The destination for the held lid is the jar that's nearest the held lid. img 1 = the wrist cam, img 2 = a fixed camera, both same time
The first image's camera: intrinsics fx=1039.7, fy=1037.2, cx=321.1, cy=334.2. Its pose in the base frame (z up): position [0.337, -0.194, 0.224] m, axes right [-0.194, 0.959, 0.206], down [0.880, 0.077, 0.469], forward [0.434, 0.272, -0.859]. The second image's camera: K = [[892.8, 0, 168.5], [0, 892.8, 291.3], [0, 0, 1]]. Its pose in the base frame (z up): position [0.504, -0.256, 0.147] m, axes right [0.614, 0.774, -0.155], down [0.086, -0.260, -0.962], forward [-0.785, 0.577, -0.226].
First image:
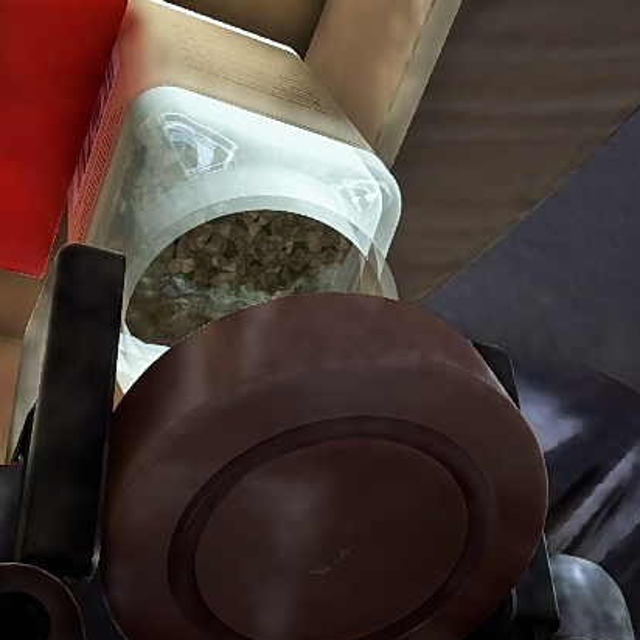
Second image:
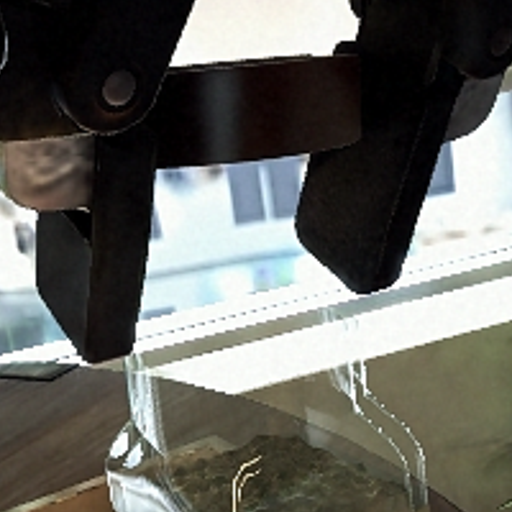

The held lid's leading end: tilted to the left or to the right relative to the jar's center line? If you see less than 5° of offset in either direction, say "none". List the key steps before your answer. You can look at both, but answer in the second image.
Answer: Leading end at [216, 148]
10 mm back along its center line: [211, 82]
If it were straight, that would be at [207, 82]
The difference has a component of 4.2 px to the right
At about 6.61 px/mm, that's 4.2 / 6.61 = 0.6 mm
Its back end leans asin(0.6 / 10) = 3° that way, so its leading end points to the left
Answer: none
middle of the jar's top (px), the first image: [257, 333]
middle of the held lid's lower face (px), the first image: [306, 470]
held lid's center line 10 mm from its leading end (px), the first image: [328, 534]
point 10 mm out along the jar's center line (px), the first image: [270, 371]
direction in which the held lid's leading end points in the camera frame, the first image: [-0.23, -0.52, 0.82]
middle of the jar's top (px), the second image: [238, 336]
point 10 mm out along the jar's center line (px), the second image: [230, 276]
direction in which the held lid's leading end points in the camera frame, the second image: [0.09, 0.96, 0.25]
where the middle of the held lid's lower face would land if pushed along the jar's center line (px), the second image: [243, 335]
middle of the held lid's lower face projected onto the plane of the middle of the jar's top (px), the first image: [262, 336]

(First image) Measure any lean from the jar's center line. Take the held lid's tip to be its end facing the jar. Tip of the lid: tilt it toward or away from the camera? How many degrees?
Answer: Away, 4°
